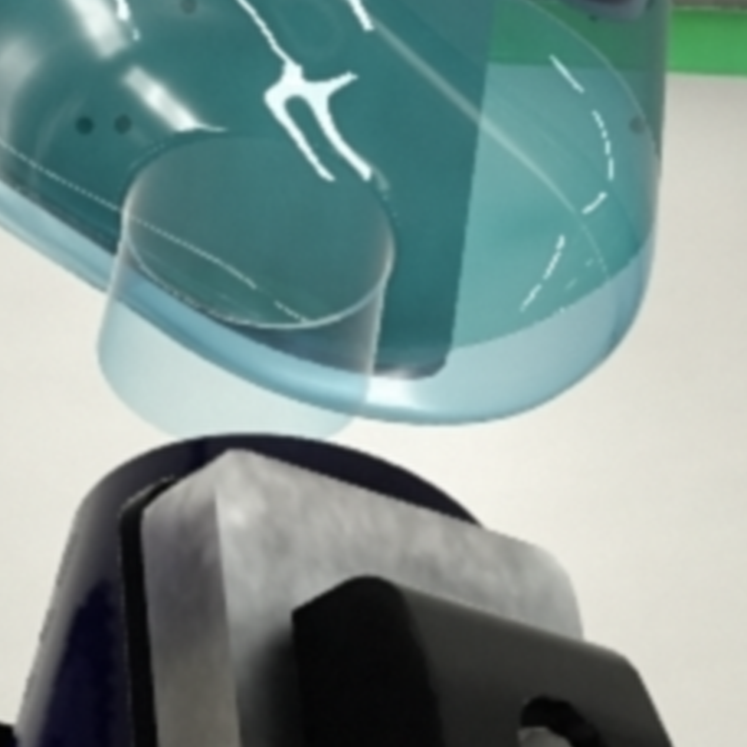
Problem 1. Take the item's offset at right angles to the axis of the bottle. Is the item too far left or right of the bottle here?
right
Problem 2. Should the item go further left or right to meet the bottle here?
left
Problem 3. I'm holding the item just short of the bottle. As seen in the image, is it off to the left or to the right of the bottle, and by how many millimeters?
To the right, 4.8 mm
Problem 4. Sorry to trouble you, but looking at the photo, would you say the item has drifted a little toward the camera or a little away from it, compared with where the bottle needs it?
toward
